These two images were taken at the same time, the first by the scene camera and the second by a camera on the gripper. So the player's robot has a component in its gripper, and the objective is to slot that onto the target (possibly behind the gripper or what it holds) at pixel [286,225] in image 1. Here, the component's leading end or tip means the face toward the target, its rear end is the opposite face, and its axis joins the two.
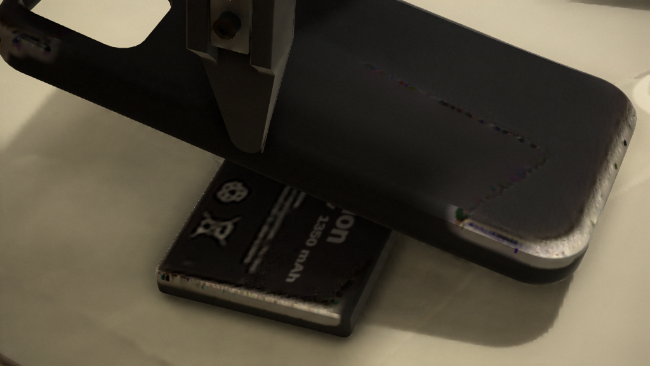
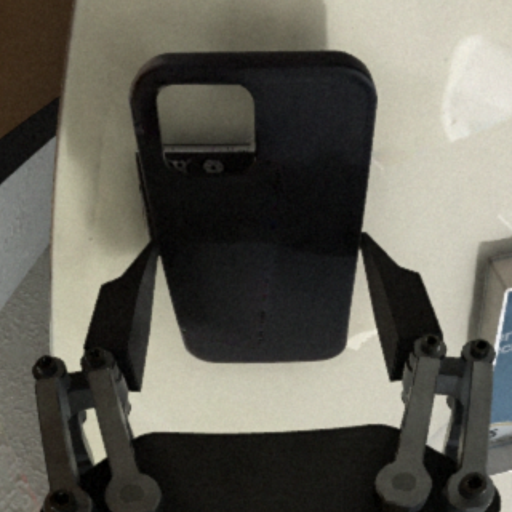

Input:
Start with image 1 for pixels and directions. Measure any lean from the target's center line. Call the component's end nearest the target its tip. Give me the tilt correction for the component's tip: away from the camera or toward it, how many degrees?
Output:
Toward the camera, 4°

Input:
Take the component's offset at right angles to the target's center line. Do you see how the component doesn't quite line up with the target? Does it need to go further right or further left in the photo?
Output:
It needs to go further left.

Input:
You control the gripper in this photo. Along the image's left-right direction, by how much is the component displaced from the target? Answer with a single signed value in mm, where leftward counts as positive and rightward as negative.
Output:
-11 mm

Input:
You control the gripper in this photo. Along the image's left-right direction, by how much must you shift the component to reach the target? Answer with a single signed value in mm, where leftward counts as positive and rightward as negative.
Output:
+11 mm

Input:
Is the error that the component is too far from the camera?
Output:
Yes

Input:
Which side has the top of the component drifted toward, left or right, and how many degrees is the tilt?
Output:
Right, 15°

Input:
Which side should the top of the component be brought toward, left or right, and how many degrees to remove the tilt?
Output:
Left, 15°

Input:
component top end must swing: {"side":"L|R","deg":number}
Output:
{"side":"L","deg":15}
